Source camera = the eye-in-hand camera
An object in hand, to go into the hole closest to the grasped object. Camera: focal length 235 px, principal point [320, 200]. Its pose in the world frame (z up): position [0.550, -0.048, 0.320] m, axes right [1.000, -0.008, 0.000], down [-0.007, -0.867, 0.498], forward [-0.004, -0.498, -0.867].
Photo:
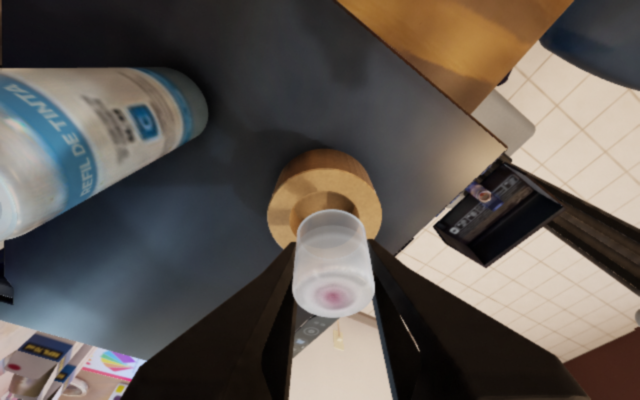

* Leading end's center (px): [331, 236]
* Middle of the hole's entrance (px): [324, 221]
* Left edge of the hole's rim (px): [289, 223]
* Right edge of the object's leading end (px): [365, 235]
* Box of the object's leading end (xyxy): [296, 208, 365, 260]
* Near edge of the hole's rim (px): [322, 190]
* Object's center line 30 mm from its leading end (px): [333, 286]
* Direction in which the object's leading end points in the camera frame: [0.01, -0.55, 0.84]
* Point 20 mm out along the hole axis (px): [325, 245]
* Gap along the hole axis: 12.8 mm
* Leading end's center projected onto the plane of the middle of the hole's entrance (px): [330, 222]

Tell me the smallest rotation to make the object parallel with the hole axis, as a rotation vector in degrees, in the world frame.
[-3, 1, 0]

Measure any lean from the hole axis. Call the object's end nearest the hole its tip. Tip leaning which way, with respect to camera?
Toward the camera.

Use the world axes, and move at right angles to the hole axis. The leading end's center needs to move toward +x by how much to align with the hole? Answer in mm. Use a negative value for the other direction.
-3.2

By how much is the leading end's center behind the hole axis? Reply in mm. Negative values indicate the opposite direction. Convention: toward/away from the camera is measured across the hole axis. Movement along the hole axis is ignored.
+0.5

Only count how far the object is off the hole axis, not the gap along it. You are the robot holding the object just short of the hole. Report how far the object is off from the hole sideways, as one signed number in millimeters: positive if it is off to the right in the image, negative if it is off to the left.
+3.2 mm

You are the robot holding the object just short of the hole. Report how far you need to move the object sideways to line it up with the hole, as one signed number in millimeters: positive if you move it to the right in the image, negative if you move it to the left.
-3.2 mm

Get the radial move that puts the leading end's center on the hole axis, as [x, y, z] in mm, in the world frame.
[-3.2, 0.3, 0.0]
